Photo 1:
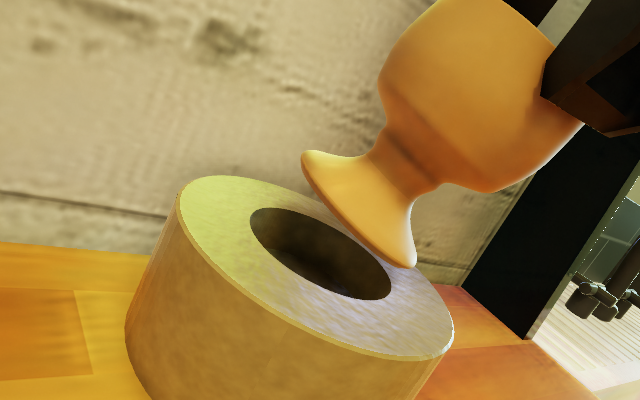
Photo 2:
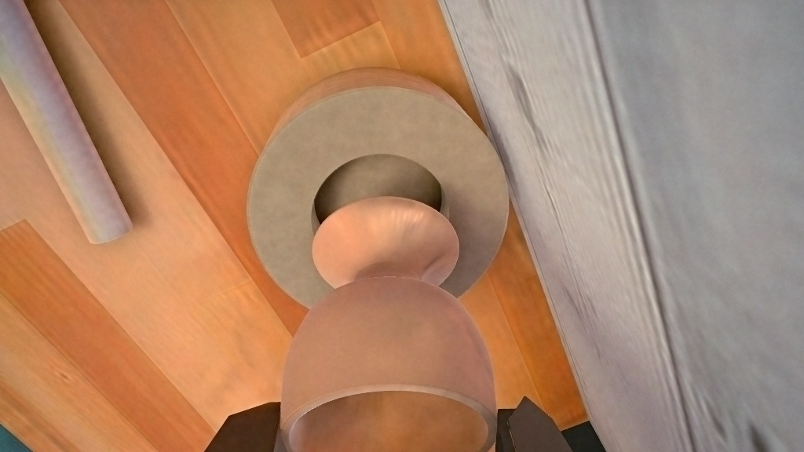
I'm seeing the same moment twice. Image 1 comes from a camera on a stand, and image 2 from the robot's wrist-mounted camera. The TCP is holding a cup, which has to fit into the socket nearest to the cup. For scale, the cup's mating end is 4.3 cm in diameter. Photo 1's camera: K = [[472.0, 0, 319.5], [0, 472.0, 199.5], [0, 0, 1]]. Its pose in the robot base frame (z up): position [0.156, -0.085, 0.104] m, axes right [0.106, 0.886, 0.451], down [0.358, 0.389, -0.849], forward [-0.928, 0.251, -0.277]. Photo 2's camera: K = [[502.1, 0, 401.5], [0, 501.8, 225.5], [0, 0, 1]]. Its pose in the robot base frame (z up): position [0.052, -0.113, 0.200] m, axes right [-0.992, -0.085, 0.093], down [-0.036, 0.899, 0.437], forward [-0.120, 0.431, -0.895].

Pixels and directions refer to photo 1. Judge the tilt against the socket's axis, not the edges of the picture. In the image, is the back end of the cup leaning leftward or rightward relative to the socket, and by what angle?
Rightward, 16°

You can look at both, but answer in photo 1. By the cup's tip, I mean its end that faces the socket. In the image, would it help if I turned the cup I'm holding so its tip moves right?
Yes
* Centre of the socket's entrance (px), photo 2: (381, 220)
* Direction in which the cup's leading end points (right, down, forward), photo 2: [-0.04, -0.68, 0.73]

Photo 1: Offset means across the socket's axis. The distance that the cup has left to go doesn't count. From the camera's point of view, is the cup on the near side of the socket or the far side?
The far side.

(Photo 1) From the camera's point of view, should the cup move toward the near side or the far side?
Toward the near side.
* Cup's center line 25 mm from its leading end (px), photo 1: (420, 148)
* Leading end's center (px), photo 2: (385, 248)

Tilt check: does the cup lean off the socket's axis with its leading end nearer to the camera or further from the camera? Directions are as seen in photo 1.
Nearer
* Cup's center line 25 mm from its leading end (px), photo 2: (387, 316)
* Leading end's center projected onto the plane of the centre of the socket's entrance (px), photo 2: (383, 229)
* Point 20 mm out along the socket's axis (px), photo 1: (355, 188)
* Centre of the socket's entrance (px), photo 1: (322, 249)
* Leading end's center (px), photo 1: (353, 213)
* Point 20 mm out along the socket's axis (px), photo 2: (385, 250)
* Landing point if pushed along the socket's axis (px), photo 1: (331, 252)
